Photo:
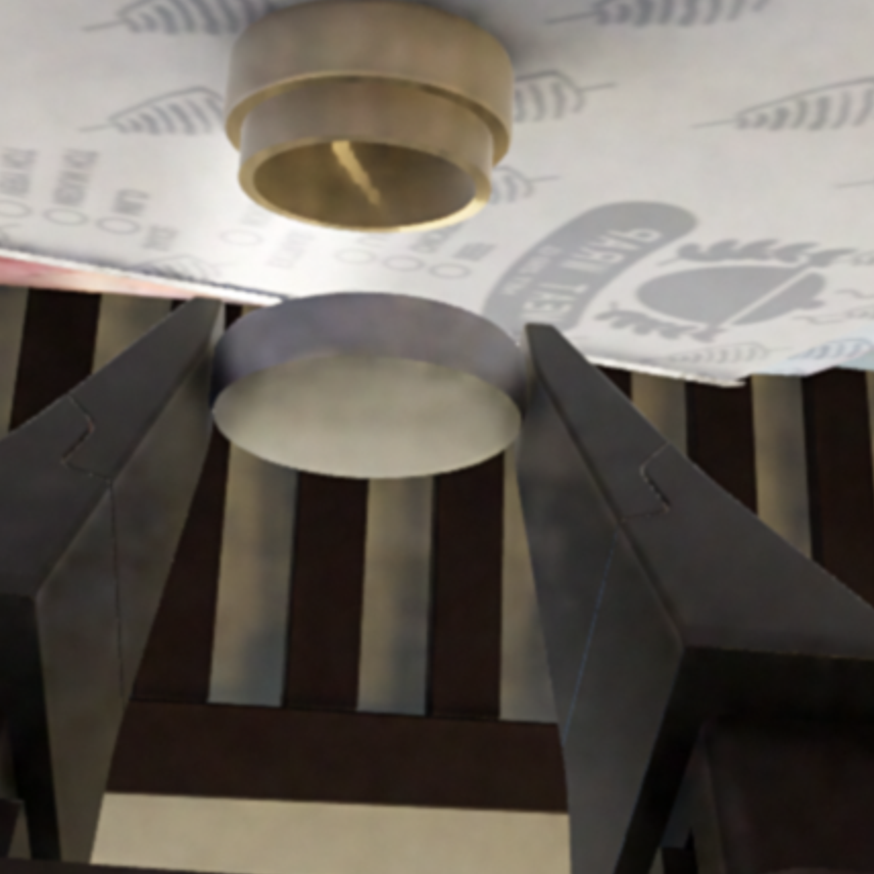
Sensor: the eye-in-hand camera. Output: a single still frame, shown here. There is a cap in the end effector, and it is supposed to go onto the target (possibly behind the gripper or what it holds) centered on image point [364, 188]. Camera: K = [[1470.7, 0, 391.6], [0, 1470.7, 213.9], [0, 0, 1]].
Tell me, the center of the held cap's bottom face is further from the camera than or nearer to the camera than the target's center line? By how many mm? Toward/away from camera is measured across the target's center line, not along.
0.1 mm further
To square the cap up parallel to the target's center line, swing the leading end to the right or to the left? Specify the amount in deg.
0.6° right
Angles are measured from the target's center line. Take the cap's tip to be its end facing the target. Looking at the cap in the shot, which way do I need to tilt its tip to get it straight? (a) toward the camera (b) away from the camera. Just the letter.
a
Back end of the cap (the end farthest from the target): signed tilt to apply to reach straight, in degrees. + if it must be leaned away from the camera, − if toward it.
9.4°
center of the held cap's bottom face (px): (369, 362)
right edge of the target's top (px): (492, 194)
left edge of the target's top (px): (236, 181)
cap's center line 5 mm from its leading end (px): (368, 398)
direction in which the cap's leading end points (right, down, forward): [0.03, -0.86, 0.51]
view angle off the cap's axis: 64.9°
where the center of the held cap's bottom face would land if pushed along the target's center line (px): (378, 189)
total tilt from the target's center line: 9.4°
